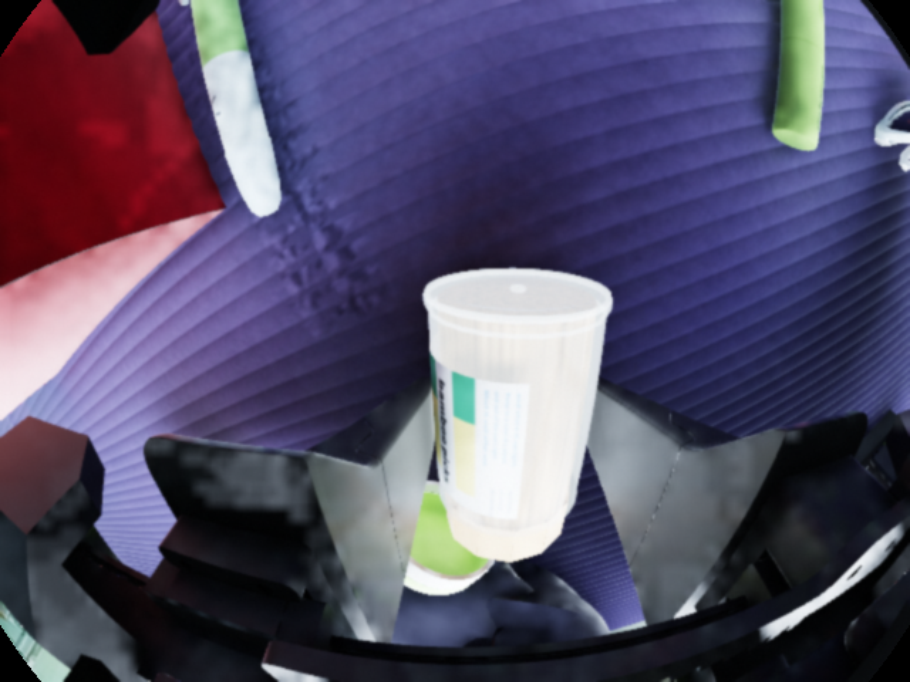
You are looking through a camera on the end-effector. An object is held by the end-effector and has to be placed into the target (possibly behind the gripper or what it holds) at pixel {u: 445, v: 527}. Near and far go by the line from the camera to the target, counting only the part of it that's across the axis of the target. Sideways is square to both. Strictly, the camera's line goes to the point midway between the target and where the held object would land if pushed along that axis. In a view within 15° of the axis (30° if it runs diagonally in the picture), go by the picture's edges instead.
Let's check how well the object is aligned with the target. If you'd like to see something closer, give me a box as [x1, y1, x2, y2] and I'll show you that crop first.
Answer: [350, 200, 820, 670]
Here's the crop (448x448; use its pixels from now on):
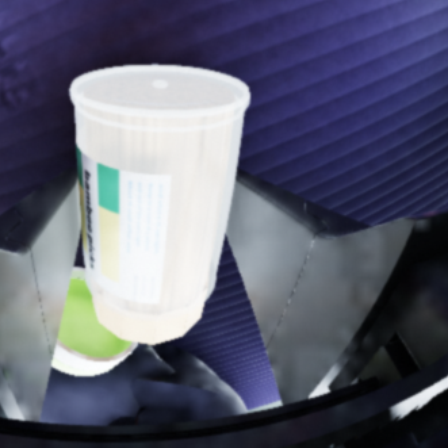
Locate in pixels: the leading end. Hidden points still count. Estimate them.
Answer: (148, 299)
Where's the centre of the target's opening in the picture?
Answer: (91, 311)
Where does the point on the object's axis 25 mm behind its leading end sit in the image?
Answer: (152, 247)
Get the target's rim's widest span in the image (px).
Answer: 104
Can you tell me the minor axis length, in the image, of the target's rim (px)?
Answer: 78
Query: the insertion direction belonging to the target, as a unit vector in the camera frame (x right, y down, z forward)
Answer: [-0.42, 0.81, 0.40]
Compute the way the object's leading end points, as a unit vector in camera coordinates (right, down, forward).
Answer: [0.03, 0.92, 0.38]
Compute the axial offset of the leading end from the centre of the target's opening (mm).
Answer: 20.5
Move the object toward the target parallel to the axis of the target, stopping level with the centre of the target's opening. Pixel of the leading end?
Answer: (121, 327)
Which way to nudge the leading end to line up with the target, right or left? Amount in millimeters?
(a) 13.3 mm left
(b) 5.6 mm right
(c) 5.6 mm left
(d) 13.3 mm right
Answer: a
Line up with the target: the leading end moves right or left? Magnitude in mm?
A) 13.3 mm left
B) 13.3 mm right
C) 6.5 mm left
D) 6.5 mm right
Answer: A
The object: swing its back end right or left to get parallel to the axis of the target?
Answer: right
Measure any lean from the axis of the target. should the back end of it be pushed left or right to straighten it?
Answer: right
